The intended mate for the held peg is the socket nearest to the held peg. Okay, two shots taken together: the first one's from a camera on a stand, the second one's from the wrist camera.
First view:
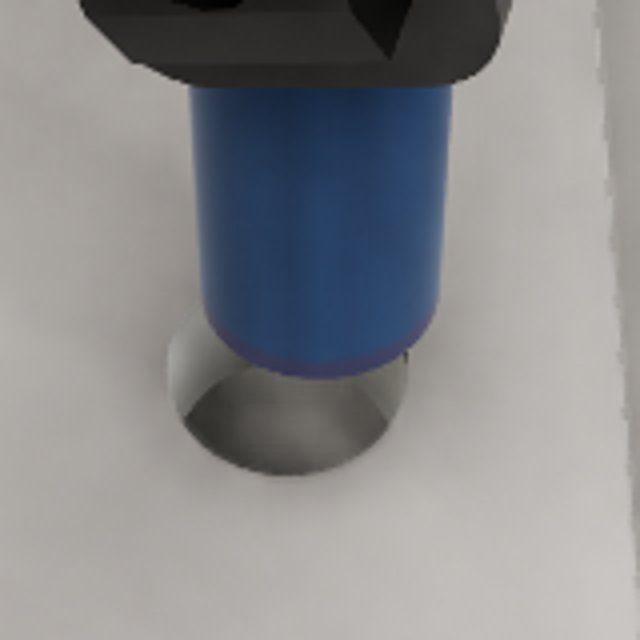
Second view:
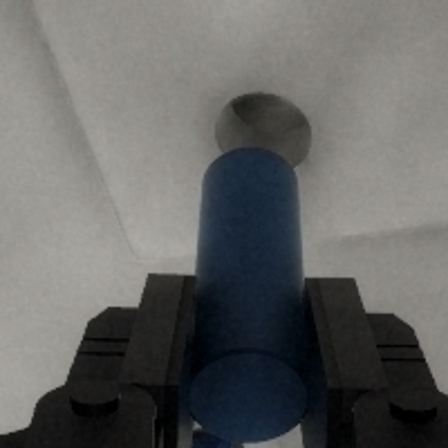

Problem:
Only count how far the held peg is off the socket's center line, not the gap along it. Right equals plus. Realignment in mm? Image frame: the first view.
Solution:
-2.1 mm
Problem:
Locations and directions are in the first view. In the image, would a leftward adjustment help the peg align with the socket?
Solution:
Yes
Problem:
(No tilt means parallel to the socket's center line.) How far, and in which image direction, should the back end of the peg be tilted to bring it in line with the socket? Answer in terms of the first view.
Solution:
1.7° to the right
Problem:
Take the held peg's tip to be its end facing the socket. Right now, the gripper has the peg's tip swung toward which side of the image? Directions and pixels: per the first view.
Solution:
Right
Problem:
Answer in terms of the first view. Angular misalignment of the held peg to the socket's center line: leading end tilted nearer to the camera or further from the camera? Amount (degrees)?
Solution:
nearer, 8.8°
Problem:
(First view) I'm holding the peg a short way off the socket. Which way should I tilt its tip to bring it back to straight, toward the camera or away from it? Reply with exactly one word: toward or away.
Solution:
away
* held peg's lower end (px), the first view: (320, 289)
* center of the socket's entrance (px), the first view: (287, 368)
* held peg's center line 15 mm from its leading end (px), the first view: (318, 131)
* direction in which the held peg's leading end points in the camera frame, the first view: [-0.01, 0.57, 0.82]
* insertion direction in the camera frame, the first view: [-0.04, 0.43, 0.90]
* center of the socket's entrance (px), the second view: (262, 135)
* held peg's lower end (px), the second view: (250, 187)
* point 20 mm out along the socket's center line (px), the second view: (245, 203)
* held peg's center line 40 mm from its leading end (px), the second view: (249, 345)
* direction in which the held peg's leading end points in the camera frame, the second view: [0.01, -0.47, 0.88]
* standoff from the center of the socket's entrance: 12.4 mm
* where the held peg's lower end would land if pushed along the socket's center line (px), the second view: (260, 146)
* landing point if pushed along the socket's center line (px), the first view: (317, 381)
